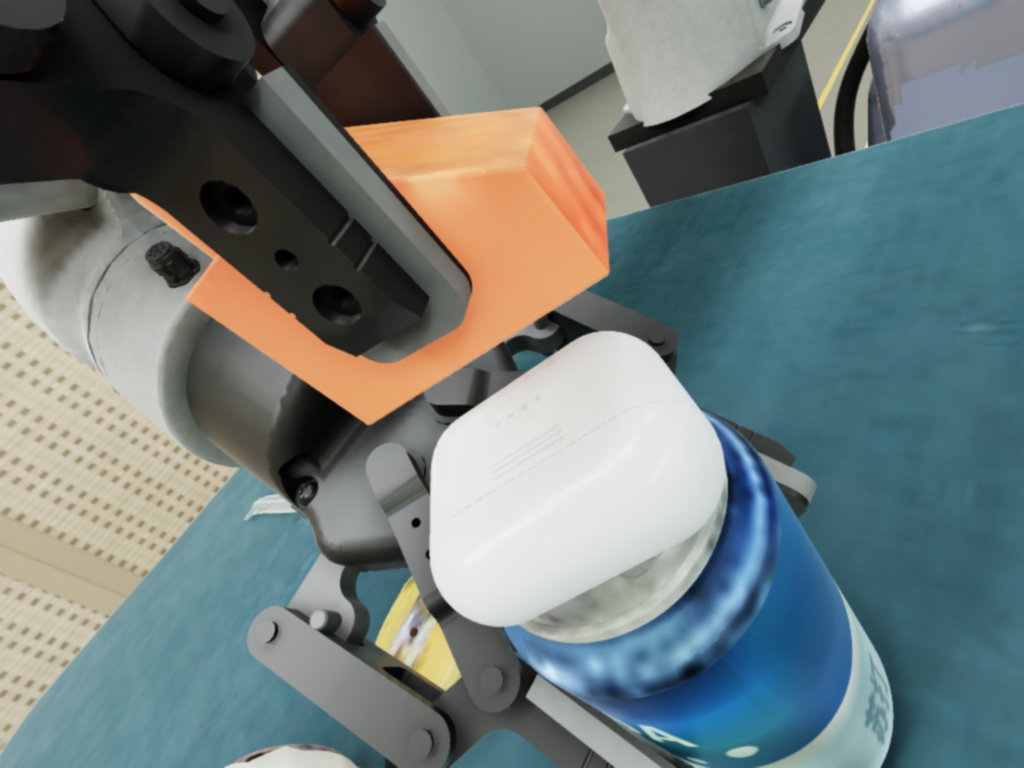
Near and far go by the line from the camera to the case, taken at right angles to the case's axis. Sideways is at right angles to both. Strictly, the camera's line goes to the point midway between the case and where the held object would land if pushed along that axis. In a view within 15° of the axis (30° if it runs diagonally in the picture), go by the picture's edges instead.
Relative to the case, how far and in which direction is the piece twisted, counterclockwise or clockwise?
It's twisted 17° clockwise.
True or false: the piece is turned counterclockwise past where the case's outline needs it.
False
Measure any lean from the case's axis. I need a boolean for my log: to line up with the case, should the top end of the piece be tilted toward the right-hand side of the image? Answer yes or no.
yes
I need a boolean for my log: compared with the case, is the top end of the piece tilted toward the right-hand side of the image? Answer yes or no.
no
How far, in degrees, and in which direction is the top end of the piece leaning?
5° to the left
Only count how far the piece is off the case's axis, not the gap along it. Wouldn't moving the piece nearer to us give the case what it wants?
Yes
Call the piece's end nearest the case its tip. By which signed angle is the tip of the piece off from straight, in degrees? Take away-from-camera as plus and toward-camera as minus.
-3°
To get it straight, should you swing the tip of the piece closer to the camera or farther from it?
farther
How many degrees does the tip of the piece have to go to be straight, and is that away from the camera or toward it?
3°, away from the camera
